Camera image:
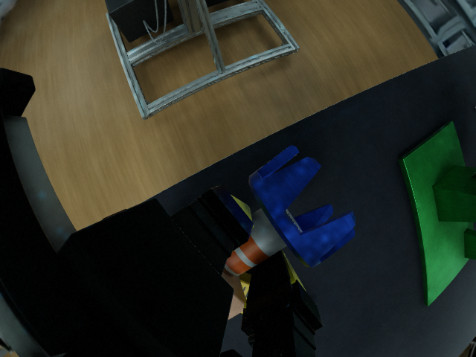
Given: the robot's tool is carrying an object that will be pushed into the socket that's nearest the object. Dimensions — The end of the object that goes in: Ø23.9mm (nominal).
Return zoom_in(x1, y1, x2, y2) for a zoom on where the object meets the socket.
zoom_in(170, 150, 370, 350)
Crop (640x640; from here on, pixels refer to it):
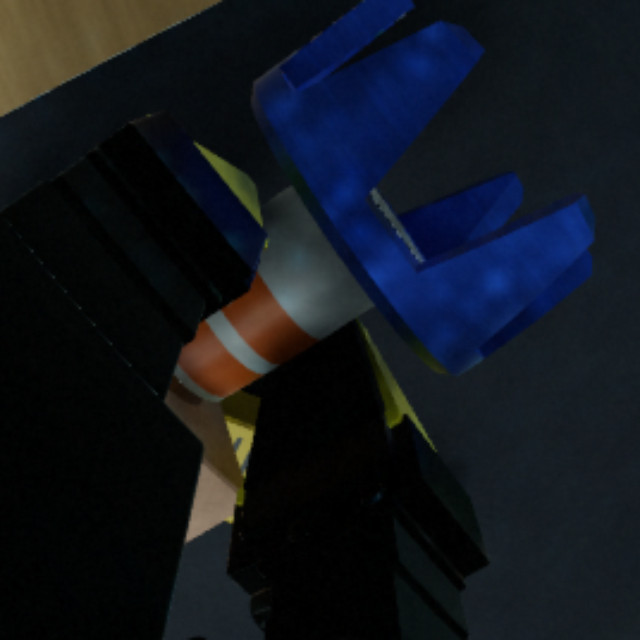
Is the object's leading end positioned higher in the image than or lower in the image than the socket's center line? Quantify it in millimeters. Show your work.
Leading end at [183, 342], socket at [154, 339]
Gap along the axis ≈ 4.3 mm
Pushed straight in, it lands at [164, 355]
Its miss has a component of 19.1 px toward the bottom of the picture
Scale that way ≈ 5.68 px/mm
Offset = 19.1 / 5.68 = 3.4 mm
Answer: Lower, 3.4 mm
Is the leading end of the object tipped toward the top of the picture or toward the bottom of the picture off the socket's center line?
Up
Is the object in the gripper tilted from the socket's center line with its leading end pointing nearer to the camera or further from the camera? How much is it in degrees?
Further, 10 degrees
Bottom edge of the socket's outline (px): [201, 403]
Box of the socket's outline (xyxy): [103, 274, 202, 405]
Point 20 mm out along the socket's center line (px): [246, 274]
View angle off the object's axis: 68 degrees
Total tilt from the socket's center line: 10 degrees
